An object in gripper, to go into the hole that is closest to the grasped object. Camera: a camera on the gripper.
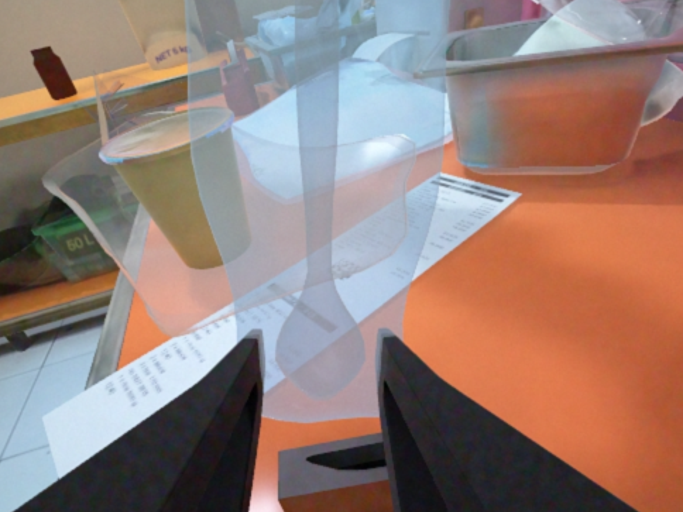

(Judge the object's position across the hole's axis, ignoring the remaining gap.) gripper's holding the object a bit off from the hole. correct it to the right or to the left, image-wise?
to the right
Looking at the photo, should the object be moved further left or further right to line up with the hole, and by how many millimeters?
Further right, 14.3 mm
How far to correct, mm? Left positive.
-14.3 mm
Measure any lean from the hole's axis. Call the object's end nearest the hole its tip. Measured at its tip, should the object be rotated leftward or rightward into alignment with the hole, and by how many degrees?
Rightward, 11°
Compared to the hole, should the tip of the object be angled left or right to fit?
Right.
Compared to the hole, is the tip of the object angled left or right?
Left.
